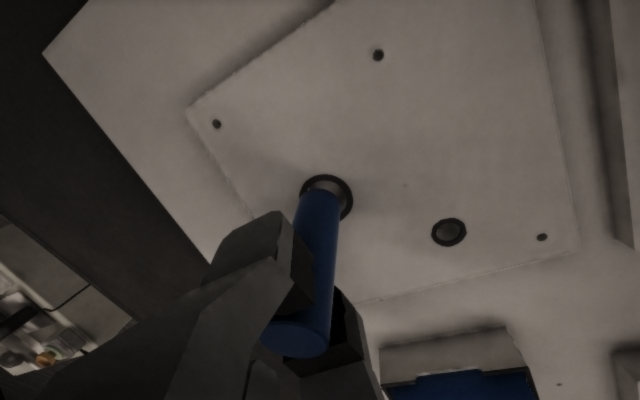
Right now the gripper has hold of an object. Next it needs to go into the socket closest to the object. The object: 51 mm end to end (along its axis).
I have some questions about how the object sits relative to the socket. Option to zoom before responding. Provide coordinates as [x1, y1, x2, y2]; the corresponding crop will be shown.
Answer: [230, 130, 450, 350]
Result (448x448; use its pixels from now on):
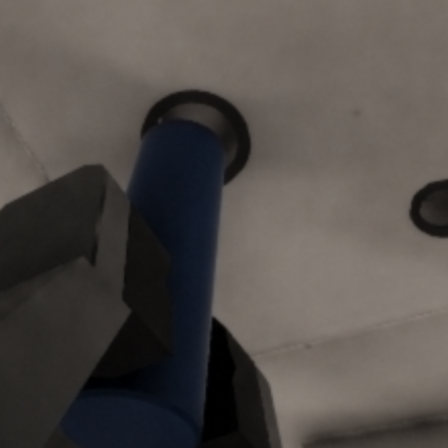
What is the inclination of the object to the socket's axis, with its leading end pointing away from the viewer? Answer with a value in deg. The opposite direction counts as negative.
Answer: -9
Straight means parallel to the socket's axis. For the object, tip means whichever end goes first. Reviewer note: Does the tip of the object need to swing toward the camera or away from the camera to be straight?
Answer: The tip needs to swing 9° away from the camera.
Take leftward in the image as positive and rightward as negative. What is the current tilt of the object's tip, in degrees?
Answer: 6°
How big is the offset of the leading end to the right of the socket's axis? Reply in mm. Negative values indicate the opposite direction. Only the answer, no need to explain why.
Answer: -1.5
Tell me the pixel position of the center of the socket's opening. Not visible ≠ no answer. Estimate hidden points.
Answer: [194, 142]
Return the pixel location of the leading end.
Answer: [182, 153]
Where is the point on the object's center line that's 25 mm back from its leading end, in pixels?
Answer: [162, 254]
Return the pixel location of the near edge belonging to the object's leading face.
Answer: [195, 119]
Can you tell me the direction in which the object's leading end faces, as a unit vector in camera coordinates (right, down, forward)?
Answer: [0.12, -0.58, 0.81]
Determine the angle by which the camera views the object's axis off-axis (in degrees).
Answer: 37
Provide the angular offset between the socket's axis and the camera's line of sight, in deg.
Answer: 27
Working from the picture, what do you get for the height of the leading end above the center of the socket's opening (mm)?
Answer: 5.4
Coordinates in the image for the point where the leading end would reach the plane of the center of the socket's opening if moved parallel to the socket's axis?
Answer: [187, 141]
